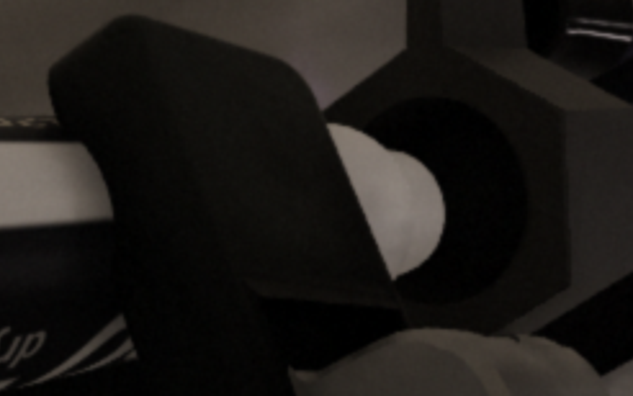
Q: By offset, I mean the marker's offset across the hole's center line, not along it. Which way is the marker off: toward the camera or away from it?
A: Toward the camera, 2.7 mm.

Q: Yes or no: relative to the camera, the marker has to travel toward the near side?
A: No

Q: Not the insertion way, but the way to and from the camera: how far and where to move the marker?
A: 2.7 mm farther from the camera

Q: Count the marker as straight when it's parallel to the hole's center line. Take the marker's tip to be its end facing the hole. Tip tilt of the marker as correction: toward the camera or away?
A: As correction, the tip should be tilted 3° toward the camera.

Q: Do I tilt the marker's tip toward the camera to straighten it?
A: Yes.
